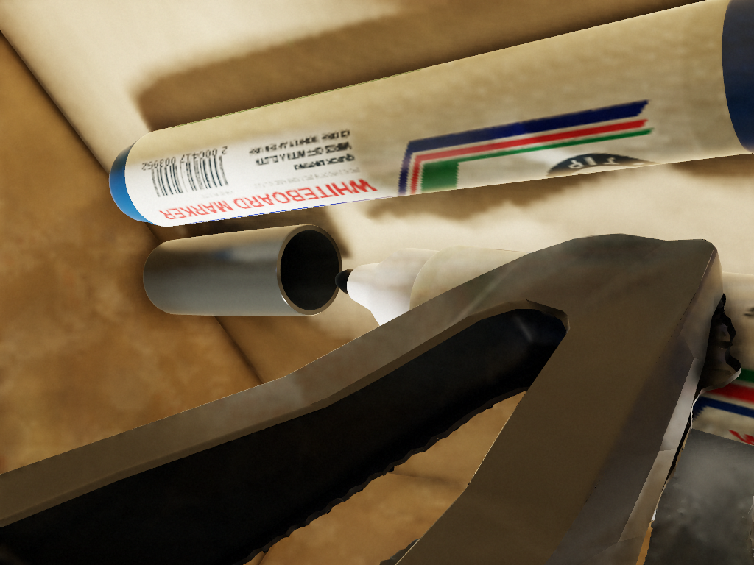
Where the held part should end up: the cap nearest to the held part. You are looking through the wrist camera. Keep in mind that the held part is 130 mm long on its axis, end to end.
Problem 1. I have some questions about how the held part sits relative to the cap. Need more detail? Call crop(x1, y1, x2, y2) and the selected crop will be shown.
crop(200, 150, 520, 470)
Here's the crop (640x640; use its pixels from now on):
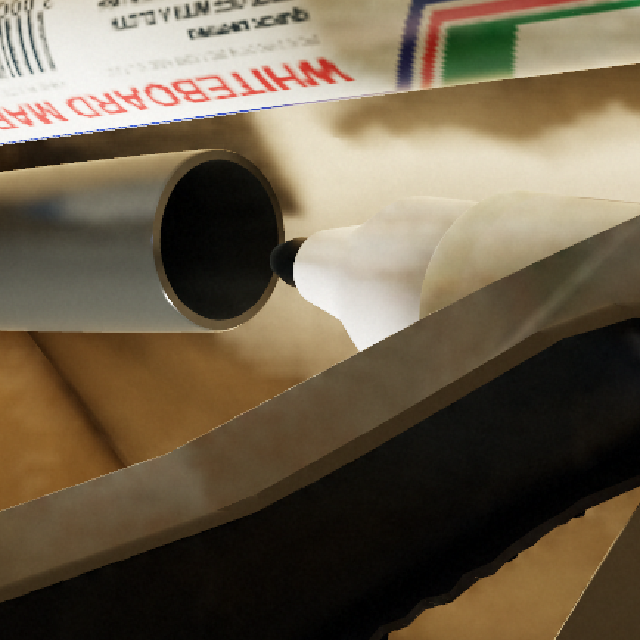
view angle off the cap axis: 44°
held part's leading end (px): (278, 258)
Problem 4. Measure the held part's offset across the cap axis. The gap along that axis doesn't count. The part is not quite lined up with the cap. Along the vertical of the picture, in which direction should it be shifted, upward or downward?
Upward
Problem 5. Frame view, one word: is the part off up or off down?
down
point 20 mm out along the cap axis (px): (408, 228)
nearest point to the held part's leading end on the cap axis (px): (278, 235)
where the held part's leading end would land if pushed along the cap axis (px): (221, 260)
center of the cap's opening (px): (221, 238)
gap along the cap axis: 6.6 mm
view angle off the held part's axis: 34°
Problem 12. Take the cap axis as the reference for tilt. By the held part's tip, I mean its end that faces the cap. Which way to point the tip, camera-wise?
Toward the camera.
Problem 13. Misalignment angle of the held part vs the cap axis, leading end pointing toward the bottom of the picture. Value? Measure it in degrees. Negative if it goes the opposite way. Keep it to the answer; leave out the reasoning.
-7
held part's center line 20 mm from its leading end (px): (436, 288)
